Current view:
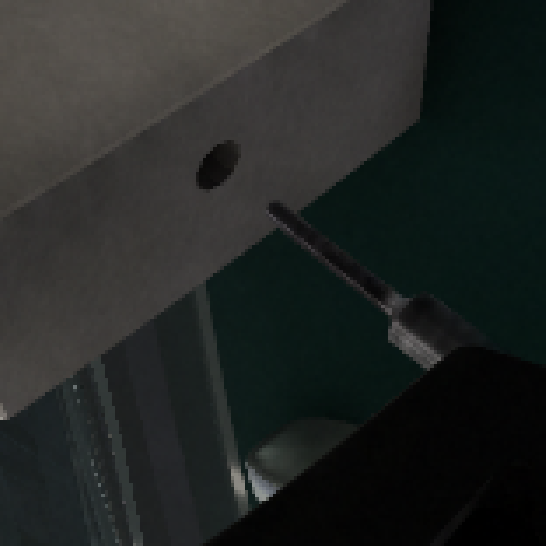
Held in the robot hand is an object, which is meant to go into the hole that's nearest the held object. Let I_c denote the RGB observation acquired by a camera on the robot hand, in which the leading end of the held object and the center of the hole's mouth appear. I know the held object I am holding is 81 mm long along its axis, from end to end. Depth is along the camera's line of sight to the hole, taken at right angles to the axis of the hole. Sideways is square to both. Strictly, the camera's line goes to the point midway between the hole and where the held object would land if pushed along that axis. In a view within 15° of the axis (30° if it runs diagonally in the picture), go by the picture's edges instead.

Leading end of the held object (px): [270, 206]
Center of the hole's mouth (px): [218, 165]
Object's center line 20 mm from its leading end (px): [417, 322]
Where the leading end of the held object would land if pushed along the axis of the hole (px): [209, 158]

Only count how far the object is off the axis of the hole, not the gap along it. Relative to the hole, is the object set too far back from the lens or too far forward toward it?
Too far forward toward the lens, 2.4 mm.

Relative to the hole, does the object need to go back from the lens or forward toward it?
Back from the lens, 2.4 mm.

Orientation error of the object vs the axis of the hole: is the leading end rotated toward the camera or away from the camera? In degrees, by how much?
0 degrees
